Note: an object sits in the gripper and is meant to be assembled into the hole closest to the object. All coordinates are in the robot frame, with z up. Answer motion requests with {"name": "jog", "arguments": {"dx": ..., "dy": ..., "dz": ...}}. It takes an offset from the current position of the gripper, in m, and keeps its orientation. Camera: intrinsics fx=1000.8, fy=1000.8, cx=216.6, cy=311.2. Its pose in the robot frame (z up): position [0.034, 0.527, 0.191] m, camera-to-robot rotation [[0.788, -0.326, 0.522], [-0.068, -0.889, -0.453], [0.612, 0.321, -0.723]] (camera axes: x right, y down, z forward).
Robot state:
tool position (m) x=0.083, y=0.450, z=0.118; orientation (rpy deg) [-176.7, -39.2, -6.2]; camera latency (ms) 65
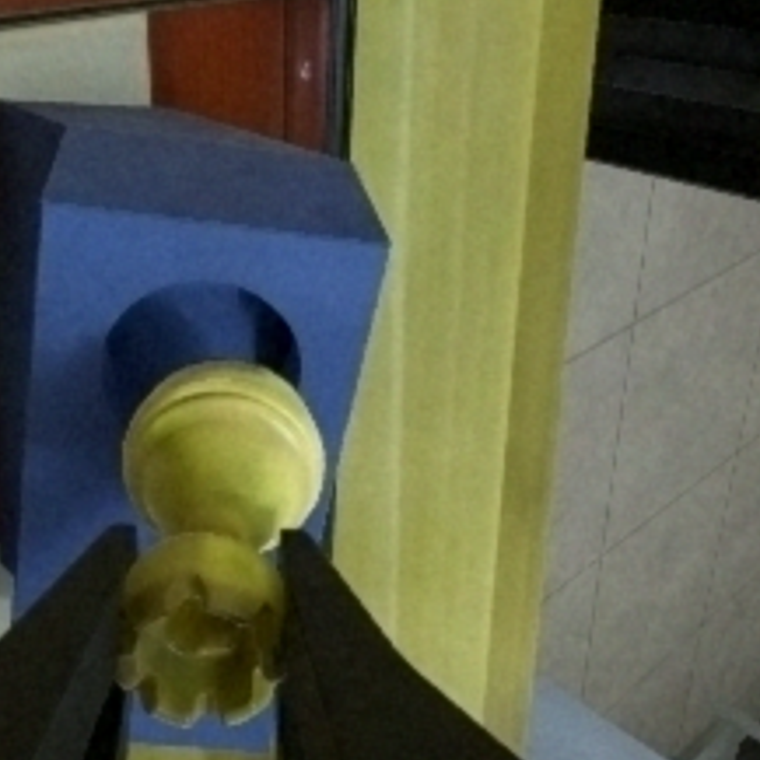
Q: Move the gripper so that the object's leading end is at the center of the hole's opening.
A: {"name": "jog", "arguments": {"dx": 0.005, "dy": 0.003, "dz": -0.012}}
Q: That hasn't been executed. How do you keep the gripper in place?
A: {"name": "jog", "arguments": {"dx": 0.000, "dy": 0.000, "dz": 0.000}}
